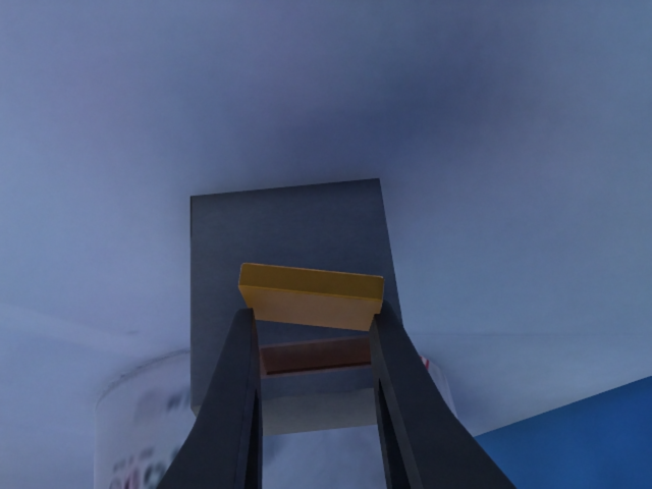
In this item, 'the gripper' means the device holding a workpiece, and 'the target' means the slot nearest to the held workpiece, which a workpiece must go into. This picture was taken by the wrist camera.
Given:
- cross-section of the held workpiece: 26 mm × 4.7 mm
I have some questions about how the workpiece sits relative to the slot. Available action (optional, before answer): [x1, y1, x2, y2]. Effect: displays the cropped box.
[180, 130, 450, 400]
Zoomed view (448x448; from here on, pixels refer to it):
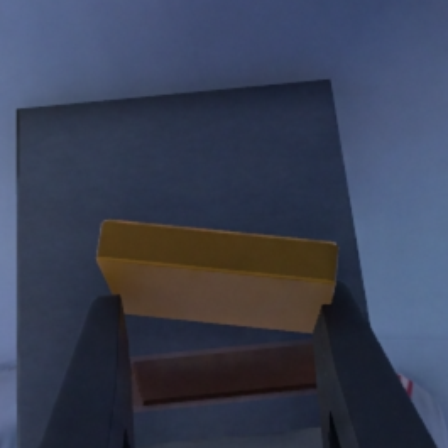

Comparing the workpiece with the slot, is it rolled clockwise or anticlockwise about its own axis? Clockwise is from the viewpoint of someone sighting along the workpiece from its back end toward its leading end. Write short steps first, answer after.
Across its leading end, its midline runs from (123, 296) to (325, 317)
Matched to the slot, that would run from (122, 316) to (325, 296)
So it's rolled about 12° clockwise
Answer: Clockwise

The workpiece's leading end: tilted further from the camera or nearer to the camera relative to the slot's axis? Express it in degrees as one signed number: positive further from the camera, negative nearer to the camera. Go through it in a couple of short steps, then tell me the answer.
If it were straight, the workpiece would be seen about 25° from end-on
It's seen about 13° from end-on
Its back end leans 25 - 13 = 12° nearer to the camera, so its leading end points further from the camera
Answer: +12

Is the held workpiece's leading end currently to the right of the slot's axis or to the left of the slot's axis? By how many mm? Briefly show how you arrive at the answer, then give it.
Leading end at (224, 306), slot at (230, 374)
Gap along the axis ≈ 23.9 mm
Pushed straight in, it lands at (231, 377)
Its miss has a component of 0.1 px to the right
Scale that way ≈ 6.94 px/mm
Offset = 0.1 / 6.94 = 0.0 mm
Answer: 0.0 mm

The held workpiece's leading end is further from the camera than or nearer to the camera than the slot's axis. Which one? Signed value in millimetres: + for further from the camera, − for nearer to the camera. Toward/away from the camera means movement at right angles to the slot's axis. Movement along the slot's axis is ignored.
-0.4

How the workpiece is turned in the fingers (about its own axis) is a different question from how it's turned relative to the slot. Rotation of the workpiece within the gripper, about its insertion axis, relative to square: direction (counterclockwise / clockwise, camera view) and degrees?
clockwise, 10°

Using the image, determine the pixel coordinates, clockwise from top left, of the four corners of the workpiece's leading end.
(125, 278), (327, 299), (324, 335), (120, 314)

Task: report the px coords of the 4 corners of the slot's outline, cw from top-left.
(131, 361), (324, 342), (330, 387), (134, 406)

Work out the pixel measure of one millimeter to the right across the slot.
6.9

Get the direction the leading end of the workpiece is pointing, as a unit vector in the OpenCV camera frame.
[0.01, 0.32, 0.95]
